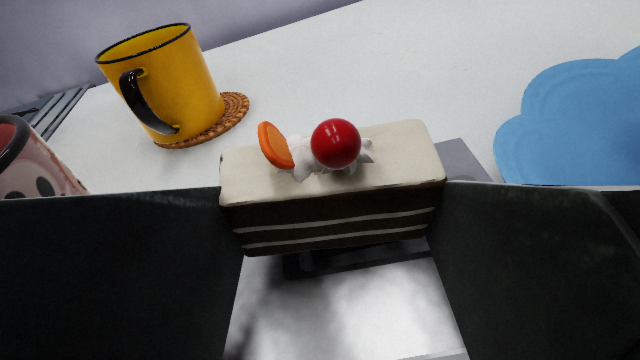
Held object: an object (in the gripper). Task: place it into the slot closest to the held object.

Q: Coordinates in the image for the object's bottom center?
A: [330, 219]
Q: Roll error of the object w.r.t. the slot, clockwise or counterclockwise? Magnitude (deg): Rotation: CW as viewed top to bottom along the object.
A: 0°
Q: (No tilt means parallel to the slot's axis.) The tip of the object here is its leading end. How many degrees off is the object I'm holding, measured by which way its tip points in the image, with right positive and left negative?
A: -9°
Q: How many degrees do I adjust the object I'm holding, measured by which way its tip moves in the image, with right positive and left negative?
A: 9°
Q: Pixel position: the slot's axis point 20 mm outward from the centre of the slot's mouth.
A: [378, 188]
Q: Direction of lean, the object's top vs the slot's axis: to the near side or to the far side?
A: Near side
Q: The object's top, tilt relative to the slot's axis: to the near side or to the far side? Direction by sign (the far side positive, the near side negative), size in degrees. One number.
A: -14
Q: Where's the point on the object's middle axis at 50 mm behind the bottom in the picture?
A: [325, 123]
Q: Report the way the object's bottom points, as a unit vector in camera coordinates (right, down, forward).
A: [0.05, 0.59, 0.80]
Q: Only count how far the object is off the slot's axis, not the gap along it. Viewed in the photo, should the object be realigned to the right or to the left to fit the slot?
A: Right
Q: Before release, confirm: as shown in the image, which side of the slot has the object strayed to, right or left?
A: Left
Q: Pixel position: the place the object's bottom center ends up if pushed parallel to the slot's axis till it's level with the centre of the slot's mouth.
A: [335, 234]
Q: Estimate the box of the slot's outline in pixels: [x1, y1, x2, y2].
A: [298, 181, 493, 277]
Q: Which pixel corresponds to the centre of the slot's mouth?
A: [384, 226]
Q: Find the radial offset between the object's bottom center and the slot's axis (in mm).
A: 19.6 mm
